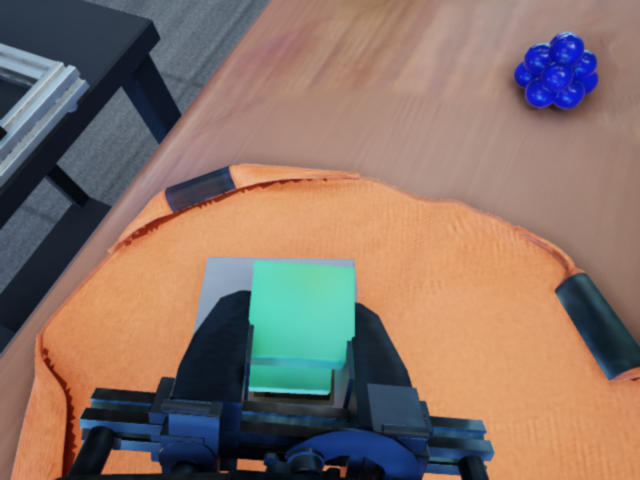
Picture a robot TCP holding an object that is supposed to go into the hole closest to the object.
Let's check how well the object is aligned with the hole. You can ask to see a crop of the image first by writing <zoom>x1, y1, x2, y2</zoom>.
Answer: <zoom>170, 230, 360, 420</zoom>
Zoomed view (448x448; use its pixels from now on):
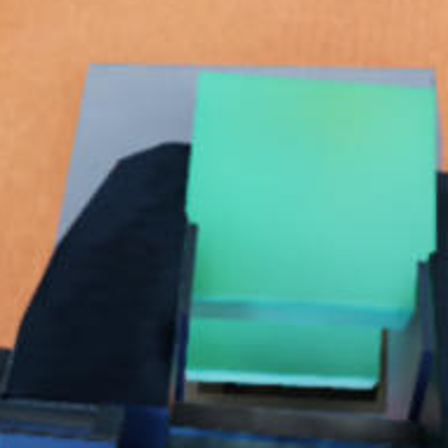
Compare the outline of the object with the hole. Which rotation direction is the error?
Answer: Counterclockwise
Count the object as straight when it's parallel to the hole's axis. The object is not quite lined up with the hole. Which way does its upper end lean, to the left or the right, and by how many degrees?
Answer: To the right, 13°
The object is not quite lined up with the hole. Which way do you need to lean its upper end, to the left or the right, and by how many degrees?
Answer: To the left, 13°
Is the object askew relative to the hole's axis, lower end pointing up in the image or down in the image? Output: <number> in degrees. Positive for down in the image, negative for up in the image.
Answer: -1
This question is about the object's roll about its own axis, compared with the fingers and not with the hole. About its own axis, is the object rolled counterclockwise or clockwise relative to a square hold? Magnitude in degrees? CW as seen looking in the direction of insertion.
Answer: 2° counterclockwise
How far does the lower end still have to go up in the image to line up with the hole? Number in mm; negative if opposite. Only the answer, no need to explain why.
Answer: -0.2
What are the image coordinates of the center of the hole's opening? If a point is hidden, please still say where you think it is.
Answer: [293, 309]
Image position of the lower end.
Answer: [284, 296]
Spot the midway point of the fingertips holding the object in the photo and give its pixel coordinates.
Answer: [304, 215]
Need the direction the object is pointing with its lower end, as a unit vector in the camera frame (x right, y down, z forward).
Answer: [-0.11, 0.43, 0.89]
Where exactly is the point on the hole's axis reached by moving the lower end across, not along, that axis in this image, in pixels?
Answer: [285, 297]
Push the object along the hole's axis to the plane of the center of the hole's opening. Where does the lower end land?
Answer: [293, 308]
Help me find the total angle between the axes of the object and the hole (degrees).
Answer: 13
